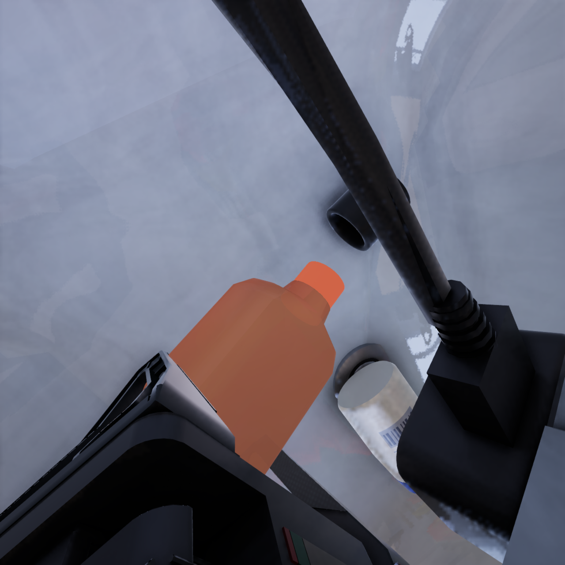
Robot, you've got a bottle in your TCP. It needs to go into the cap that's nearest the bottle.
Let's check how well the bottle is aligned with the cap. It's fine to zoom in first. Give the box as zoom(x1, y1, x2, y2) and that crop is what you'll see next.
zoom(200, 150, 470, 420)
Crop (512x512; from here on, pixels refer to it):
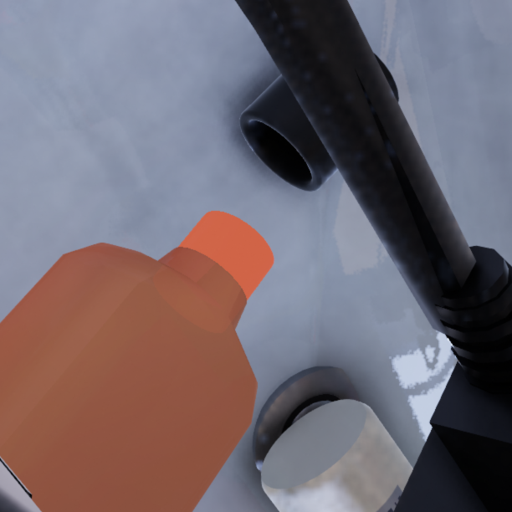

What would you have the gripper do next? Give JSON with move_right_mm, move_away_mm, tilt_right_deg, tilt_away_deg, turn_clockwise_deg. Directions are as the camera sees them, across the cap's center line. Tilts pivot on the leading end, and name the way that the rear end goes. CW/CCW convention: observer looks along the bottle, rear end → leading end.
{"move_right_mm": -9.2, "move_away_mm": 5.9, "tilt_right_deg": -6, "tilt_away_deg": 16, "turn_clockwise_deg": 0}
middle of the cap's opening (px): (277,154)
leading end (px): (237,240)
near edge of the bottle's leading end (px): (251,226)
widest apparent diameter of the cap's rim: 86 px
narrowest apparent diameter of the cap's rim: 30 px
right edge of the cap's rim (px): (308,184)
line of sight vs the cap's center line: 70.6 degrees
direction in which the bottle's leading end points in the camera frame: [0.60, -0.72, 0.35]
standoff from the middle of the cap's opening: 27.1 mm
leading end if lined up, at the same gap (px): (211,220)
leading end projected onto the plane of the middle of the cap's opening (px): (306,171)
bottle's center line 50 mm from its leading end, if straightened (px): (106,373)
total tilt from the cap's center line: 16.5 degrees
